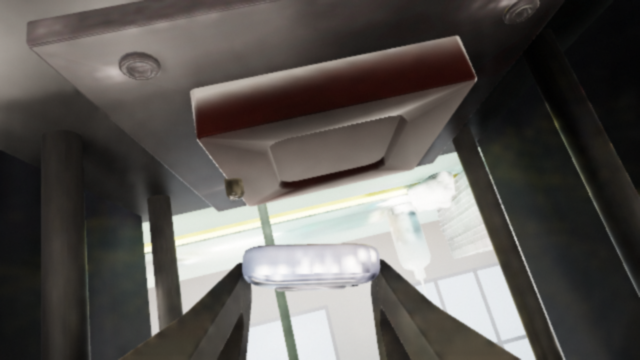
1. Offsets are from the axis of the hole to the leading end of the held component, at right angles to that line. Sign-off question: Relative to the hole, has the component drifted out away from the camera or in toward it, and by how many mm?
In toward the camera, 8.1 mm
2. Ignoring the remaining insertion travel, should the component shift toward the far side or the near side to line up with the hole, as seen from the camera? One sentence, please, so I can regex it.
It should shift toward the far side.
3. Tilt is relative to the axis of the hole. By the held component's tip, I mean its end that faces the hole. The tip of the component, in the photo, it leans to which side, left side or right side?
right
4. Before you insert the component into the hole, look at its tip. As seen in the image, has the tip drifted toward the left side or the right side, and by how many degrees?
The right side, 12 degrees
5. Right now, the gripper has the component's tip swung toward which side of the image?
Right
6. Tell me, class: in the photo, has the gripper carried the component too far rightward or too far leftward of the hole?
It has carried it too far leftward.
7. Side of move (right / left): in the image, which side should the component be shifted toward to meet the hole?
Right
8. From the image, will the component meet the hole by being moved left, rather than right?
No
